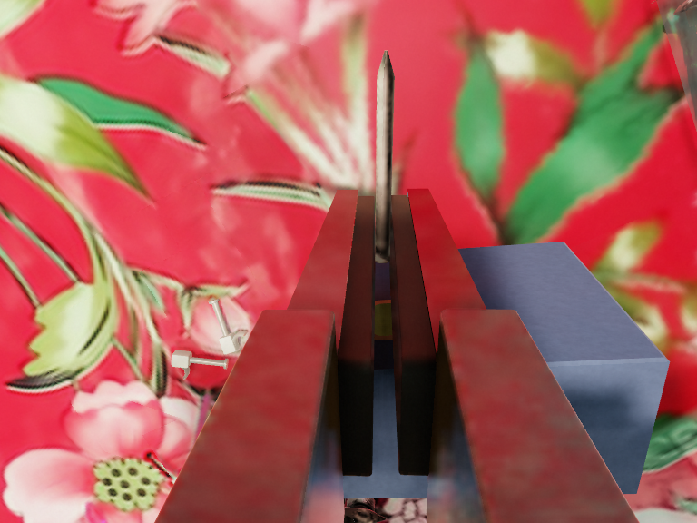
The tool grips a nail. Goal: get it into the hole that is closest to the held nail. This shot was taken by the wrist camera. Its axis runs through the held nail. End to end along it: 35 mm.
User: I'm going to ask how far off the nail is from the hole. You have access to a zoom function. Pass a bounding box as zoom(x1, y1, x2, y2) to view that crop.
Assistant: zoom(220, 80, 570, 430)
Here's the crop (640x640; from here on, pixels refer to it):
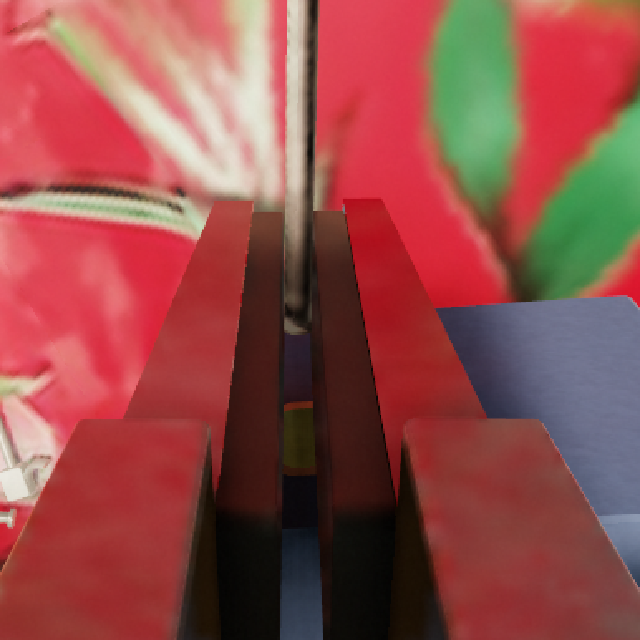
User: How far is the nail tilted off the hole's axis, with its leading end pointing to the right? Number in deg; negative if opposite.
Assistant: -5
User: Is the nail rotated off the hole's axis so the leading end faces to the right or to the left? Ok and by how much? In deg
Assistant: left, 5°
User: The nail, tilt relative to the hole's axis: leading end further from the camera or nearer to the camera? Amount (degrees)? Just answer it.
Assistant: further, 6°
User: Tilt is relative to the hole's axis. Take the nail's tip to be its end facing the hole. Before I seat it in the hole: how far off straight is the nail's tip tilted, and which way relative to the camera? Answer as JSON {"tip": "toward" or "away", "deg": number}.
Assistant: {"tip": "away", "deg": 6}
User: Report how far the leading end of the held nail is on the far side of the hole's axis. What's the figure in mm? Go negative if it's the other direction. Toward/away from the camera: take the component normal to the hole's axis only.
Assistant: 8.3
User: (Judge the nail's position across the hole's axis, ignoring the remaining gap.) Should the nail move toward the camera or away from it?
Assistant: toward
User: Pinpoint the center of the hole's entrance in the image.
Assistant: [307, 435]
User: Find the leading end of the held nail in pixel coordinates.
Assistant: [297, 323]
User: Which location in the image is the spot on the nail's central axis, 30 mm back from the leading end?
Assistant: [303, 9]
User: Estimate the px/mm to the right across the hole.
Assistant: 10.6
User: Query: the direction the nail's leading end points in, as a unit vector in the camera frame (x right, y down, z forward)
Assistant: [0.02, 0.84, 0.54]
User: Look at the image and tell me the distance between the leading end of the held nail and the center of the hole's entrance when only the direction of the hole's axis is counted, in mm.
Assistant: 7.9 mm
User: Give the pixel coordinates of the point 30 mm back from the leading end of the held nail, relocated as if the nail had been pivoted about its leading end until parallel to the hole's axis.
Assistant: [273, 4]
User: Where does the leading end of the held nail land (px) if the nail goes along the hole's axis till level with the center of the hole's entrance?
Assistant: [302, 391]
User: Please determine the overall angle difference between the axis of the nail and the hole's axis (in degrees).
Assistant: 8°
